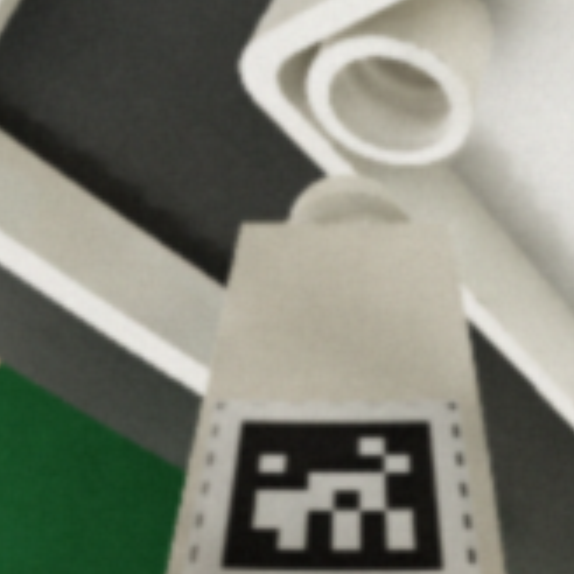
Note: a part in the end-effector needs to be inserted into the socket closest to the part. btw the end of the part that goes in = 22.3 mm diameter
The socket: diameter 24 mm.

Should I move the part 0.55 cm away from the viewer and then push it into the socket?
Not yet. That move goes the wrong way. Tilt the part's rear end 9° to the left and 24° away from the viewer, pivoting on its leading end. Shift the part 0.55 cm toward the viewer. Then guide it straight in.
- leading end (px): (347, 222)
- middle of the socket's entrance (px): (389, 106)
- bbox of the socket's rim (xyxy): [329, 56, 450, 151]
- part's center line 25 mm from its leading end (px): (346, 304)
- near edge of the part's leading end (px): (360, 172)
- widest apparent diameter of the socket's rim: 126 px
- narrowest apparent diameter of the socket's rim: 89 px
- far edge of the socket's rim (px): (374, 146)
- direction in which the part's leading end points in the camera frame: [0.06, -0.48, 0.87]
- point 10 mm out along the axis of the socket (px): (376, 142)
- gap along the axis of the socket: 2.53 cm
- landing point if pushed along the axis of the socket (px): (382, 124)
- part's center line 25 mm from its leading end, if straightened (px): (304, 338)
